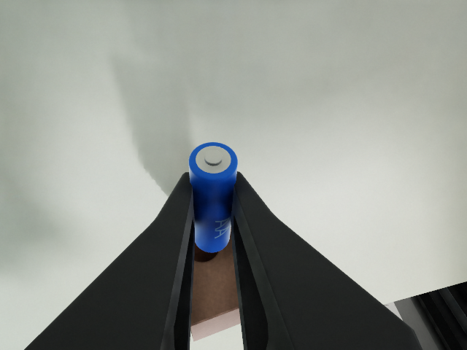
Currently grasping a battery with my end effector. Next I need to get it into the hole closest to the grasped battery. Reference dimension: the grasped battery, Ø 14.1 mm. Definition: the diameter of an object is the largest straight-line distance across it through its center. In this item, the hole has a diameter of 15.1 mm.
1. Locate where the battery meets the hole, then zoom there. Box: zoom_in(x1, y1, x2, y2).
zoom_in(130, 160, 310, 340)
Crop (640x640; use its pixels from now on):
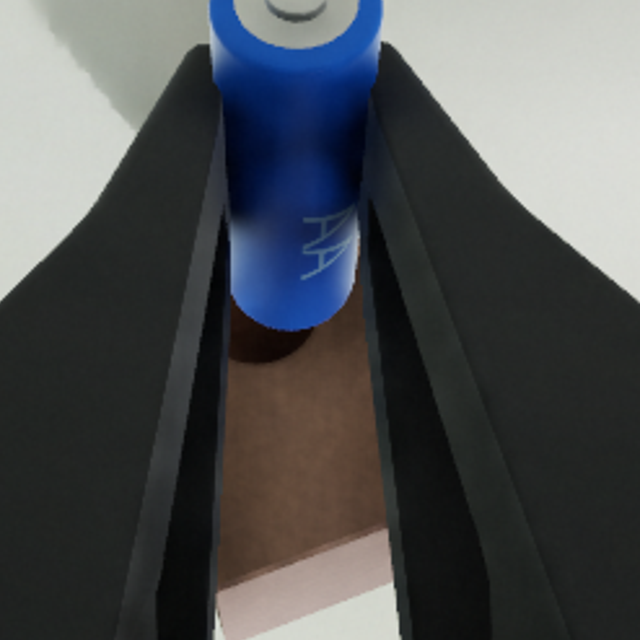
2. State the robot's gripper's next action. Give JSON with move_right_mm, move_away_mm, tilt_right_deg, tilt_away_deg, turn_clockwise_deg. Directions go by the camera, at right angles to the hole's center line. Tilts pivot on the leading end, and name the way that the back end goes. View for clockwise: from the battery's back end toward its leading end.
{"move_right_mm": -4.0, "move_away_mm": 2.1, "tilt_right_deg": 0, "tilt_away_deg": -2, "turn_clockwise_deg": 0}
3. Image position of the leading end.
(291, 275)
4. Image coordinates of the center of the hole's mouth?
(257, 304)
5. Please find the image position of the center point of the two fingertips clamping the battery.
(291, 89)
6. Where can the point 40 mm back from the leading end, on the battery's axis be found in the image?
(295, 65)
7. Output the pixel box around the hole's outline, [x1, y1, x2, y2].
[194, 247, 319, 363]
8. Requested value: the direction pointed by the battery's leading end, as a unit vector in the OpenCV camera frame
[-0.06, 0.59, 0.80]
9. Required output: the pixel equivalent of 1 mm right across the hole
8.3
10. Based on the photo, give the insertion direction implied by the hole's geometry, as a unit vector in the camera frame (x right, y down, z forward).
[-0.06, 0.57, 0.82]
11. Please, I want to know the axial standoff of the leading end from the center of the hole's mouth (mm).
12.5 mm
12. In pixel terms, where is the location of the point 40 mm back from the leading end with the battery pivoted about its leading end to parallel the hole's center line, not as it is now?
(294, 77)
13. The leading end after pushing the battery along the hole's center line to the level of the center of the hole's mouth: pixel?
(290, 319)
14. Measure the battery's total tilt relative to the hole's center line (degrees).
2°
